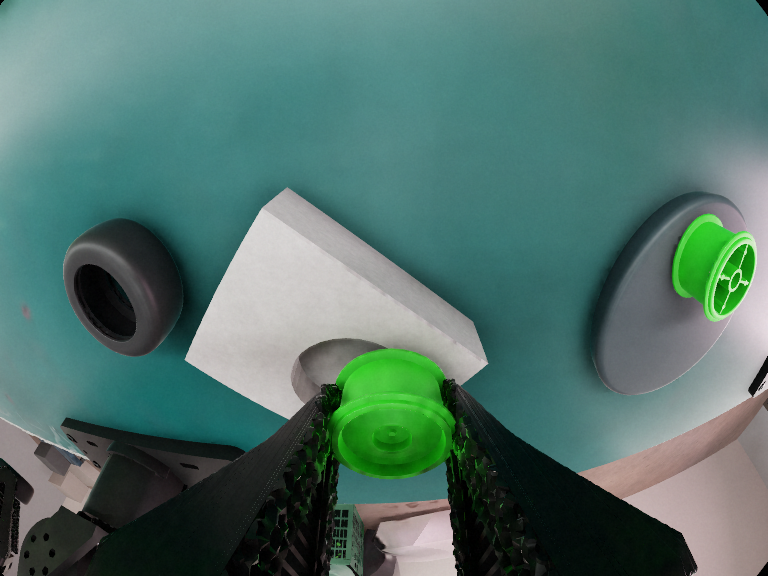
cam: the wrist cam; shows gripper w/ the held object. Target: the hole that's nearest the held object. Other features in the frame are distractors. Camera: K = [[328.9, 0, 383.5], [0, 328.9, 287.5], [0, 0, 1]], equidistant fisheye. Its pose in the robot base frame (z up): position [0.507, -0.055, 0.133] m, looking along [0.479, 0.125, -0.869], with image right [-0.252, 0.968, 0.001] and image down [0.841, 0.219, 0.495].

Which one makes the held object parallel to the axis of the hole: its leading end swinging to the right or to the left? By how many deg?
1° left
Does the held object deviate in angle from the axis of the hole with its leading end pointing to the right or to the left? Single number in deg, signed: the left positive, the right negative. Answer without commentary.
-1
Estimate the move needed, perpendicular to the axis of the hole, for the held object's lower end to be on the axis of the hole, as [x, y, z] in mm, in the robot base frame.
[3.0, -12.0, 0.0]
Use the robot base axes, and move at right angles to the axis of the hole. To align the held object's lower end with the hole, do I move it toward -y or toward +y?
-y
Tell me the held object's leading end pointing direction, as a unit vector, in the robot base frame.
[0.12, 0.04, -0.99]
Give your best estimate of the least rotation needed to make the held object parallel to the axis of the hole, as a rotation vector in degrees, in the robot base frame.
[-2, 7, 0]
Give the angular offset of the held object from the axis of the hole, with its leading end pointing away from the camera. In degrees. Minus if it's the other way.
+7
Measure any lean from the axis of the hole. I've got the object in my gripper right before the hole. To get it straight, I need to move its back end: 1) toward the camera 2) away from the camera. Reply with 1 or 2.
2
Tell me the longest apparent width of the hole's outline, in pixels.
123
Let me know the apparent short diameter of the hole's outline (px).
83
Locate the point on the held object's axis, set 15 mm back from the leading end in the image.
(391, 427)
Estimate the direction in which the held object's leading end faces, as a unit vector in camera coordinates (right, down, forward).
[0.01, -0.38, 0.92]
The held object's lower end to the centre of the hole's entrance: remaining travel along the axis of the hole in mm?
2 mm
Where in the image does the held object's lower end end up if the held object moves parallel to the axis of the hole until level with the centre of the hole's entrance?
(391, 386)
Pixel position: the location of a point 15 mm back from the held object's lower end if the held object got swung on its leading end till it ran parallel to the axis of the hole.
(392, 432)
